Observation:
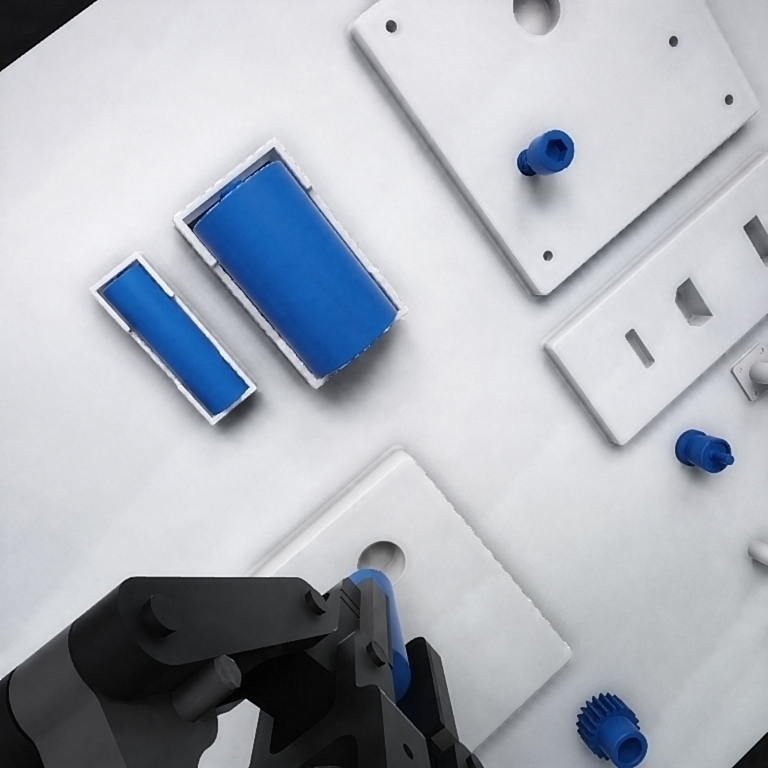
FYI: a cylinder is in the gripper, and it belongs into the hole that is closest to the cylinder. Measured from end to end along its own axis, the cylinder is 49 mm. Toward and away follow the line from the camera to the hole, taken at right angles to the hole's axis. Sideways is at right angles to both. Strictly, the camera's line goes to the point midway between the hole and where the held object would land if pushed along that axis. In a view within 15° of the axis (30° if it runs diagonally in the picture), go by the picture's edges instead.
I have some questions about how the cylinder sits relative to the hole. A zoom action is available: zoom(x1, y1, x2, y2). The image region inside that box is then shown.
zoom(290, 510, 470, 690)
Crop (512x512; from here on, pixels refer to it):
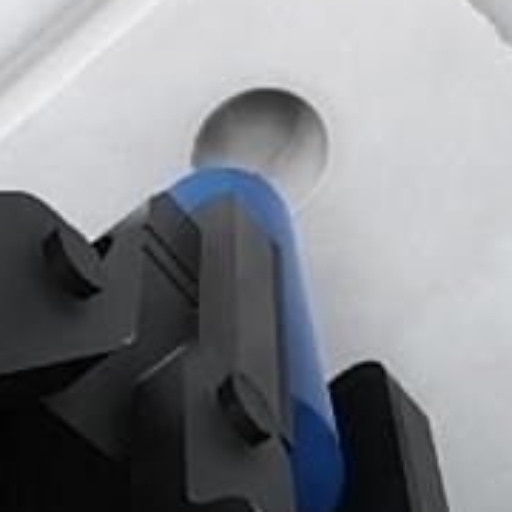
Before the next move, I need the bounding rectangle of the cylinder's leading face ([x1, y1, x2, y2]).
[146, 165, 293, 307]
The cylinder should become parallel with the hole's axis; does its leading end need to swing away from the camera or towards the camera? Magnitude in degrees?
6 deg towards
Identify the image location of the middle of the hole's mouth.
[260, 156]
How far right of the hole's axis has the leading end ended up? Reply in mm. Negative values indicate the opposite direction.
-8
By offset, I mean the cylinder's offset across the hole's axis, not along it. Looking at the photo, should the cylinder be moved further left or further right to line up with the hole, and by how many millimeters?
Further right, 8 mm
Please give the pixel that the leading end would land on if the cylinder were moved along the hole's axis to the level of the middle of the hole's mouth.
[184, 164]
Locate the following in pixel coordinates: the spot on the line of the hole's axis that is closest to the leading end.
[303, 225]
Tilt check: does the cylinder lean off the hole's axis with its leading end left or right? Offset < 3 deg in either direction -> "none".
right
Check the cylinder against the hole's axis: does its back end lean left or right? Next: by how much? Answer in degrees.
8 deg left
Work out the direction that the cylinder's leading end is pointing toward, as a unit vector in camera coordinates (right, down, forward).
[-0.07, -0.10, 0.99]
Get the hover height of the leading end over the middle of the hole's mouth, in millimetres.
20
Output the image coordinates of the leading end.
[219, 236]
